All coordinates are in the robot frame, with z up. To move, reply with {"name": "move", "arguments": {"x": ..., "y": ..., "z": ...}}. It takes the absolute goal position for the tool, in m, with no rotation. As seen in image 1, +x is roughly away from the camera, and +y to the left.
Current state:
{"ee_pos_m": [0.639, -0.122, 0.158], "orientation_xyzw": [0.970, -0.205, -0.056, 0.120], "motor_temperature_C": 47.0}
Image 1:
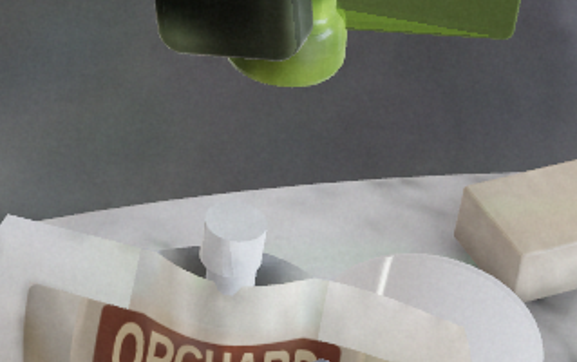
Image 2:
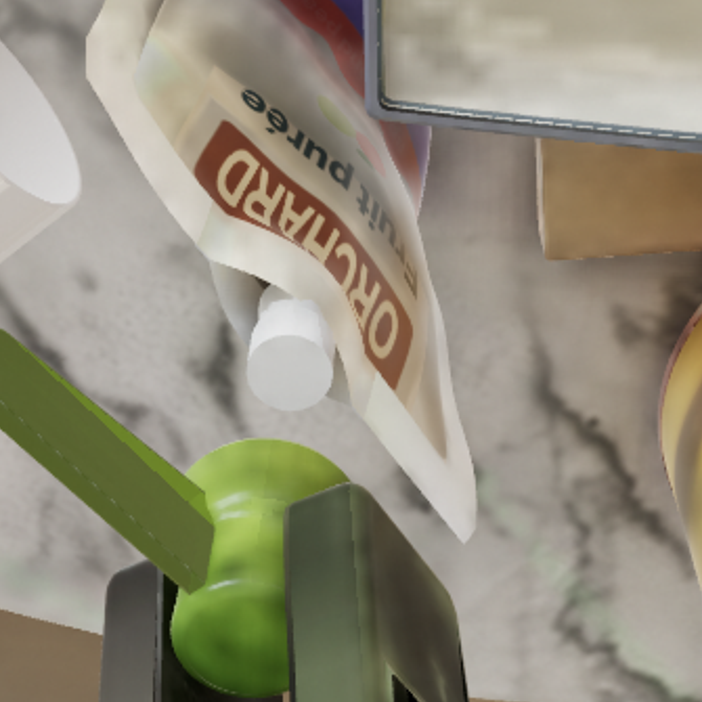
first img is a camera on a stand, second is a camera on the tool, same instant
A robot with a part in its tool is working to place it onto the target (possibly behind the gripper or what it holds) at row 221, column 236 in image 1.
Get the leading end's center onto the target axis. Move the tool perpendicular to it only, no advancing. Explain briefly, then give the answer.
Now at [0.639, -0.122, 0.158]
Move by [0.003, 0.003, 0.000]
x: 0.639 + 0.003 = 0.642
y: -0.122 + 0.003 = -0.119
z: 0.158 + 0.000 = 0.158
Answer: {"name": "move", "arguments": {"x": 0.642, "y": -0.119, "z": 0.158}}
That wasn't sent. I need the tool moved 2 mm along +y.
{"name": "move", "arguments": {"x": 0.639, "y": -0.120, "z": 0.158}}
